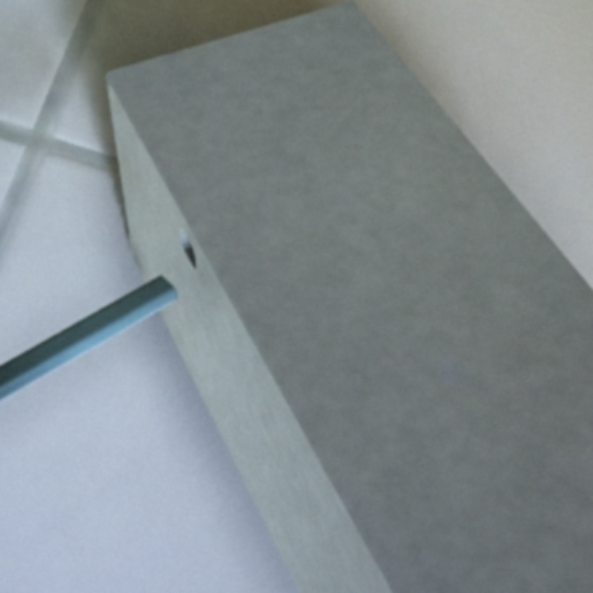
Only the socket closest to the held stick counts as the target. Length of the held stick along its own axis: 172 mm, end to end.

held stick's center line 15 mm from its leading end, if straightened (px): (69, 320)
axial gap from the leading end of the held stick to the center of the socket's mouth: 5 mm
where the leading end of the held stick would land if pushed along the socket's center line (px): (199, 277)
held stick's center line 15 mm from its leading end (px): (82, 336)
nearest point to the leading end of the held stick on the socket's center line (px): (157, 258)
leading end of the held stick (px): (168, 287)
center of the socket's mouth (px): (187, 248)
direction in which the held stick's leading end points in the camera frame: [0.79, -0.48, 0.38]
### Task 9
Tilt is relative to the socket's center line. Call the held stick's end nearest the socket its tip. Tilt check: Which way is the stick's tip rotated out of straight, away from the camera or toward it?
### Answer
The tip is rotated 14° away from the camera.
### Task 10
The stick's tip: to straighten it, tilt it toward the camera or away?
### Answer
Toward, by 14°.
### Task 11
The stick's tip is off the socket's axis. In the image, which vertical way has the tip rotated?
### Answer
Up
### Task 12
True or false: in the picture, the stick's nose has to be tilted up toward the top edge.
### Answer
False
